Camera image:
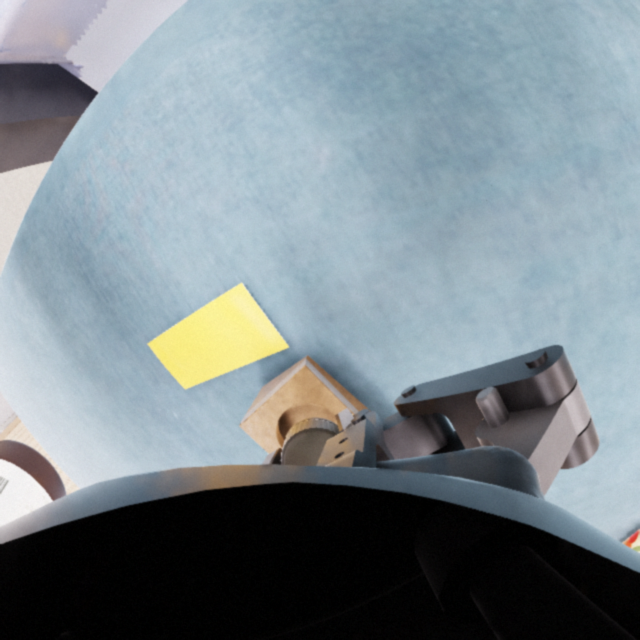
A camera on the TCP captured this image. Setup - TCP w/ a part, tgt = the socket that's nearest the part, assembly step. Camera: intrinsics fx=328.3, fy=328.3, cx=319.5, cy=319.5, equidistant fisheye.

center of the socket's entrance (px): x=309, y=433
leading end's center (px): x=317, y=448
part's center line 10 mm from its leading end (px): x=317, y=455
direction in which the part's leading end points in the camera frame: [-0.02, 0.09, 1.00]
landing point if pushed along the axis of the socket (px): x=316, y=426
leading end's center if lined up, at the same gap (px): x=308, y=456
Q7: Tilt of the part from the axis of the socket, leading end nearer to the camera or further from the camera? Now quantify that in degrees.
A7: 9° further
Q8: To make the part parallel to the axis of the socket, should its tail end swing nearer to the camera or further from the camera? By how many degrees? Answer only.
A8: 9° further
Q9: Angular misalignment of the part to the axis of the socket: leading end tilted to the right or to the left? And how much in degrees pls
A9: 0°
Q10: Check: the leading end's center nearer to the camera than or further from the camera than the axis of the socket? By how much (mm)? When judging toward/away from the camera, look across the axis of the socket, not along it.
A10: 4 mm nearer
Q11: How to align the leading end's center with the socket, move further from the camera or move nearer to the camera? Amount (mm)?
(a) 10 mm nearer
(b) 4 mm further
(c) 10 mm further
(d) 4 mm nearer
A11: b
